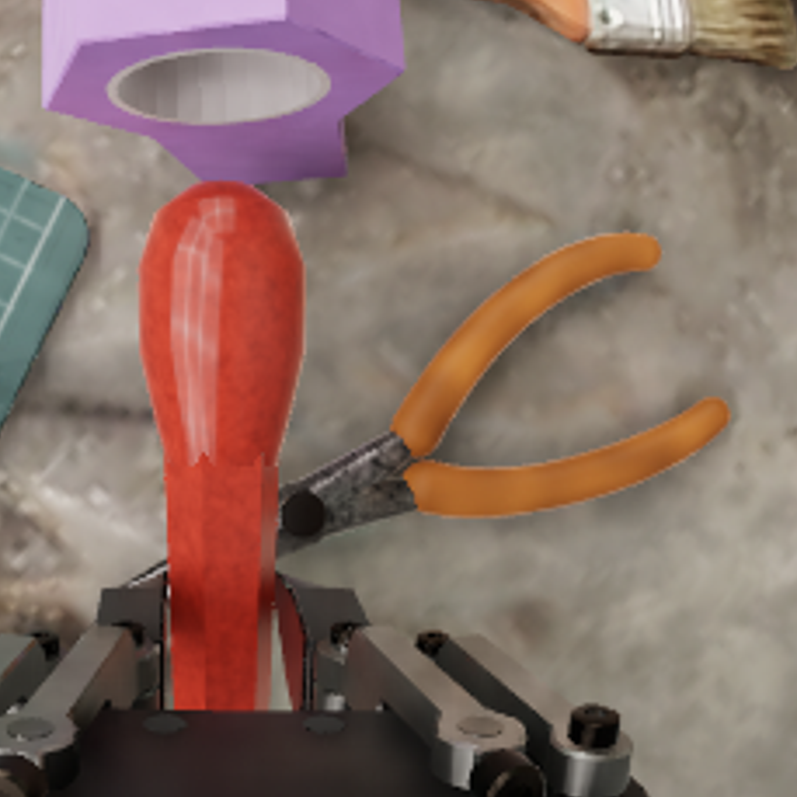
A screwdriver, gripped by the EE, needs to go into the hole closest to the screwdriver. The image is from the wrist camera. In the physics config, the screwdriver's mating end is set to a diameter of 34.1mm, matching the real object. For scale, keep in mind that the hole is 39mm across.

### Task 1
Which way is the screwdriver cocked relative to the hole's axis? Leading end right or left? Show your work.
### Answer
Leading end at (221, 188)
50 mm back along its center line: (222, 428)
If it were straight, that would be at (229, 427)
The difference has a component of 7.1 px left
At about 4.9 px/mm, that's 7.1 / 4.9 = 1.4 mm
Its back end leans asin(1.4 / 50) = 2° that way, so its leading end points right
Final answer: Right

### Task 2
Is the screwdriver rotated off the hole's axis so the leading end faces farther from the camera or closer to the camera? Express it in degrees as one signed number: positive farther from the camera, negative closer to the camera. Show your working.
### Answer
If it were straight, the screwdriver would be seen about 75° from end-on
It's seen about 76° from end-on
Its back end leans 76 - 75 = 1° farther from the camera, so its leading end points closer to the camera
Final answer: -1

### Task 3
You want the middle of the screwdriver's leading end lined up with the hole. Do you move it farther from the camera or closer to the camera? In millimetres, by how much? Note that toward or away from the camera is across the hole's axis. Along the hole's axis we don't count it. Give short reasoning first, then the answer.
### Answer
Leading end at (221, 188), hole at (218, 89)
Gap along the axis ≈ 13.6 mm
Pushed straight in, it lands at (218, 127)
Its miss has a component of 37.8 px farther from the camera
Scale that way ≈ 1.59 px/mm
Offset = 37.8 / 1.59 = 23.8 mm
Final answer: Closer, 23.8 mm
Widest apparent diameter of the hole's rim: 205 px
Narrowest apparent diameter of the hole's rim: 69 px
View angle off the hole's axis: 70°
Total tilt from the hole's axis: 2°
